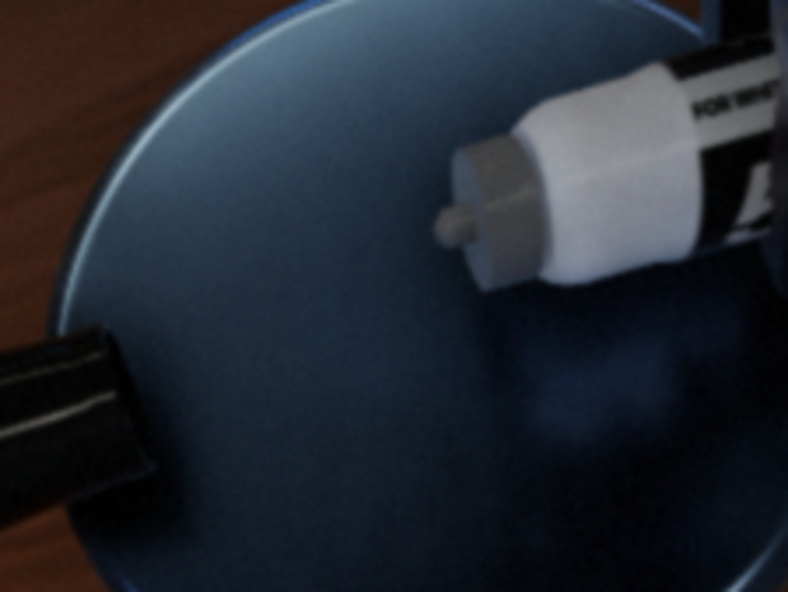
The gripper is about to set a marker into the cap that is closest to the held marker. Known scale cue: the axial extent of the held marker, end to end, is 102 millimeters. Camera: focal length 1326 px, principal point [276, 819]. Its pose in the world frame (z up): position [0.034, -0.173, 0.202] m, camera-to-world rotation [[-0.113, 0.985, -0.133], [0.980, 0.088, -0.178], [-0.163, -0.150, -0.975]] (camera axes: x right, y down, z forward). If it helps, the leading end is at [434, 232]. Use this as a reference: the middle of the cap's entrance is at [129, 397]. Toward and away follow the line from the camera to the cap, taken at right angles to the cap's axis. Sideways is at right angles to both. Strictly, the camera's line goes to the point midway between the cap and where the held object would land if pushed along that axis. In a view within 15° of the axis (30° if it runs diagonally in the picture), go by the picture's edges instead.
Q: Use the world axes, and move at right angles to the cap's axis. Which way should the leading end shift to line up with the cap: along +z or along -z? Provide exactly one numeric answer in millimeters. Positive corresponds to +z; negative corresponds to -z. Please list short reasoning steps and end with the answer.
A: Move toward the bottom of the picture ≈ 5.5 mm, along [0.80, 0.31, -0.51]
Move to the far side ≈ 4.2 mm, along [-0.48, -0.19, -0.86]
z: 5.5 × -0.51 + 4.2 × -0.86 = -6.4 mm
Answer: -6.4
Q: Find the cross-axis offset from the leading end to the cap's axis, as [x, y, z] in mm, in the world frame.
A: [2.4, 0.9, -6.4]
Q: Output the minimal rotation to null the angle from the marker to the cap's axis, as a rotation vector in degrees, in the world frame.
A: [5, 2, -1]
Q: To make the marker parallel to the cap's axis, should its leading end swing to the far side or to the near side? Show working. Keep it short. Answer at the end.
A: If it were straight, the marker would be seen about 96° from end-on
It's seen about 101° from end-on
Its back end leans 101 - 96 = 5° to the far side, so its leading end points to the near side
Answer: Far side
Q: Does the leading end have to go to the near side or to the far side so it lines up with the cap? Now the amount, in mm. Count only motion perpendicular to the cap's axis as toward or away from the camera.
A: Hard to tell from this view: somewhere between 5.0 mm to the near side and 7.0 mm to the far side. A closer look or another angle would help.
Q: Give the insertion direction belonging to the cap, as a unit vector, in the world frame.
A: [0.37, -0.93, 0.00]
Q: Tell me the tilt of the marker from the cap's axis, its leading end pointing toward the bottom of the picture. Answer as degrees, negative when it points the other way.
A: -2
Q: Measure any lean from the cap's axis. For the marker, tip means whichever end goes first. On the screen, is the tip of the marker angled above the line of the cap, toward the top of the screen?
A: Yes
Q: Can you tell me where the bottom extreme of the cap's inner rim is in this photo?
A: [152, 465]
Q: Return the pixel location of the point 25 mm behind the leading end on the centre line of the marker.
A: [686, 158]
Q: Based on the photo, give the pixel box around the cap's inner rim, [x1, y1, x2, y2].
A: [105, 328, 153, 464]
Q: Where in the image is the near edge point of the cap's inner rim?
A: [121, 401]
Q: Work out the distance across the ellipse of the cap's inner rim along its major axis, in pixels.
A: 144 px
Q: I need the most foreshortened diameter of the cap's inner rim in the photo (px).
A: 17 px
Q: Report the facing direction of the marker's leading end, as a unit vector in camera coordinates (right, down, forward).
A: [-0.96, 0.27, 0.03]
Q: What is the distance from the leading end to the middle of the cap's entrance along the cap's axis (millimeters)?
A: 33.6 mm
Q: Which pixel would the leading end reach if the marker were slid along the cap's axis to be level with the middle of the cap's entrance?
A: [106, 344]
